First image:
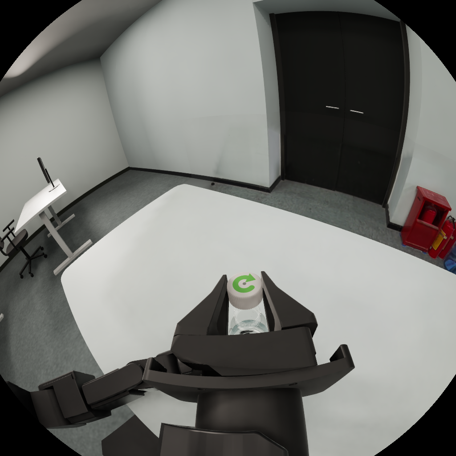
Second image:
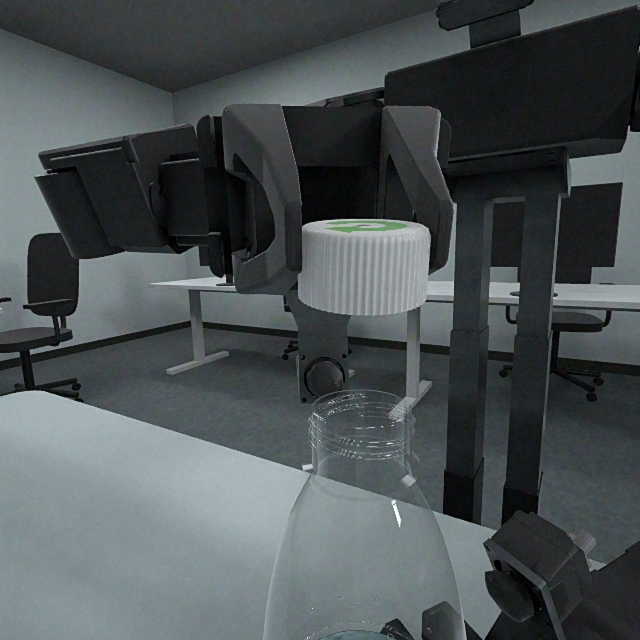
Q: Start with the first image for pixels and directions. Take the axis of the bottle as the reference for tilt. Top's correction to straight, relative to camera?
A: 10° toward the camera.

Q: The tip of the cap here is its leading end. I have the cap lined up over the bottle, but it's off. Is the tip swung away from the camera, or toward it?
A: Toward the camera.

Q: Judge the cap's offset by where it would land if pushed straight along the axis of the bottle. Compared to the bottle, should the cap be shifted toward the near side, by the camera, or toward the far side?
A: Toward the near side, 3 mm.
